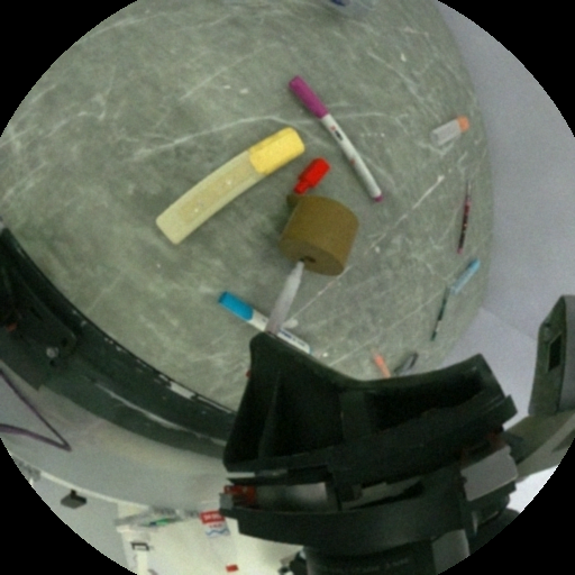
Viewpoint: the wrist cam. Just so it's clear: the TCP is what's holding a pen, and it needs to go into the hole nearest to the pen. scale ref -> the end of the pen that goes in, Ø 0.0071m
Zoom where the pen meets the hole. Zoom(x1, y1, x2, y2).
zoom(240, 210, 360, 330)
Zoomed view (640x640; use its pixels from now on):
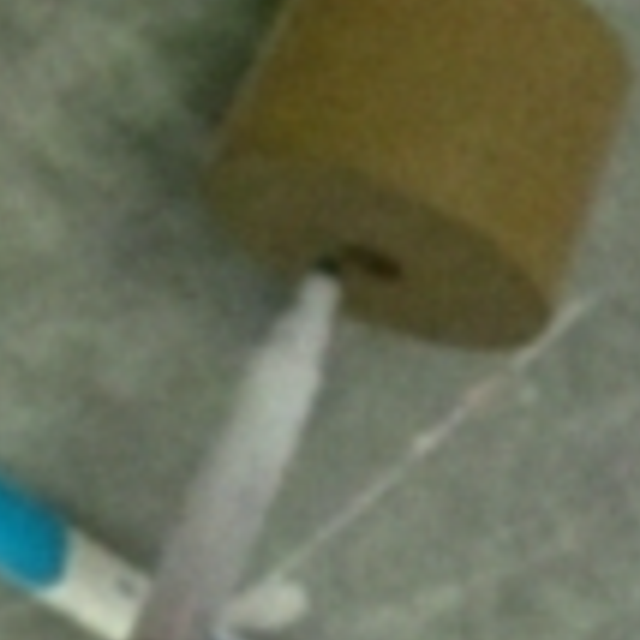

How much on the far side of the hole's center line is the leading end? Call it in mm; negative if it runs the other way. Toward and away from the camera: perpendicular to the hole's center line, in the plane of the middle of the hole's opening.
3.6

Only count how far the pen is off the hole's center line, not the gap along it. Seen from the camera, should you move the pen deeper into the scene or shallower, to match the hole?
Shallower

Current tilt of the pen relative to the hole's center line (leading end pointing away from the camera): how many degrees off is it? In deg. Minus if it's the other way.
3

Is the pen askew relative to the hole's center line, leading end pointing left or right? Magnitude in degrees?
Left, 1°

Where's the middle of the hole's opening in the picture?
(370, 262)

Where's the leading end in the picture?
(333, 260)

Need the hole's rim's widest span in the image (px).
69 px

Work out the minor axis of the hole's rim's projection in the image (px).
25 px

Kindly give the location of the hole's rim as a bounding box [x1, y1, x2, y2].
[339, 243, 403, 279]

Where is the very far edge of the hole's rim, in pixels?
(365, 273)

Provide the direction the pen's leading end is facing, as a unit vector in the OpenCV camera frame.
[0.39, -0.88, 0.27]

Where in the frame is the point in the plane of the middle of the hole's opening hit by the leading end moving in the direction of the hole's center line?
(334, 256)
